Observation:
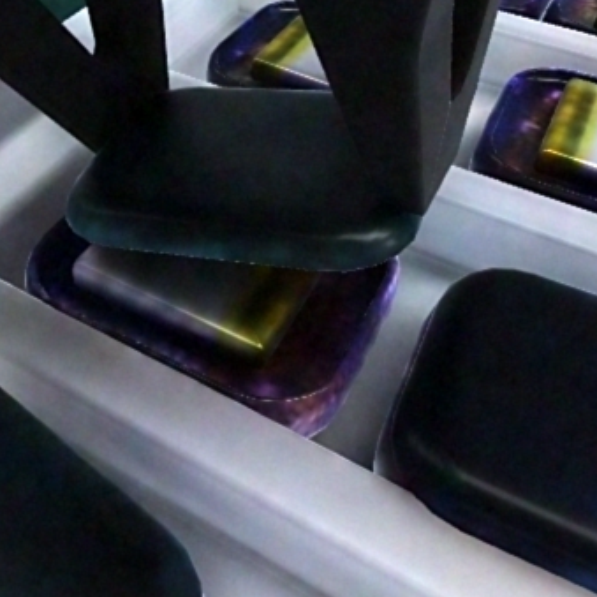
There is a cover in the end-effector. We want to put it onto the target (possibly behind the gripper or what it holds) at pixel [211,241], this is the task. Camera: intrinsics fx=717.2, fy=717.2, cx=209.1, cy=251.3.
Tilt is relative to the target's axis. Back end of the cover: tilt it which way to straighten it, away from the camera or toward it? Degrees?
Toward the camera, 6.2°
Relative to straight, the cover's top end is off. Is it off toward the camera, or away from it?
away
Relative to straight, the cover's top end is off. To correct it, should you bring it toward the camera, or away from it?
toward
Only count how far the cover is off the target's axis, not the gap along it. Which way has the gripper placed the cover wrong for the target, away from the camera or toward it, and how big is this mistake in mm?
Away from the camera, 6.7 mm.
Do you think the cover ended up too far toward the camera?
No
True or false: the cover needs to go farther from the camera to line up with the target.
False
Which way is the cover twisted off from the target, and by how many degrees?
Counterclockwise, 11.6°
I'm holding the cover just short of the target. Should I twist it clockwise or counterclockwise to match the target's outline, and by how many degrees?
Clockwise, 11.6 degrees.
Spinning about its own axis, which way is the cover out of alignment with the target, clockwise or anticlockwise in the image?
It's out anticlockwise.
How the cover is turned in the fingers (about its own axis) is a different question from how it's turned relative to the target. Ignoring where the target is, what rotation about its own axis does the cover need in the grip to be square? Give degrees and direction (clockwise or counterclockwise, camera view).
14.9° clockwise
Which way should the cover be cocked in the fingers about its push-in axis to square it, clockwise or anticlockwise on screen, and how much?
clockwise, 14.9°
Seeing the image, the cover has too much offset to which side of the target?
The right
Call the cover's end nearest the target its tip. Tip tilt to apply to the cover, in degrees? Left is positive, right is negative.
+8.4°
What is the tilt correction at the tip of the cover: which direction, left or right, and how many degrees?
Left, 8.4°
